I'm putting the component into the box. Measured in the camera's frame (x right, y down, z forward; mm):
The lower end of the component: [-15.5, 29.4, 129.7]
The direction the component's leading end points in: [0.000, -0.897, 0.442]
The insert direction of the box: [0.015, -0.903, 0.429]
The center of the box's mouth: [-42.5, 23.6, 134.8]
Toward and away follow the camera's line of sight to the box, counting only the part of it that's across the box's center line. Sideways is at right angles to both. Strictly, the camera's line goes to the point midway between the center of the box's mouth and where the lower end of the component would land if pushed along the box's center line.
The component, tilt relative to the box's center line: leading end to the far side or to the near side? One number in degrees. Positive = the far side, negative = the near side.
1
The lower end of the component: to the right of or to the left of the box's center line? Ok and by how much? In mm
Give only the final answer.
26.1 mm right
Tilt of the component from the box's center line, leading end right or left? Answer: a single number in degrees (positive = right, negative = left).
-1
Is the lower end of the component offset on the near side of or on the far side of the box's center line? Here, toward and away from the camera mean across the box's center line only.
Near side
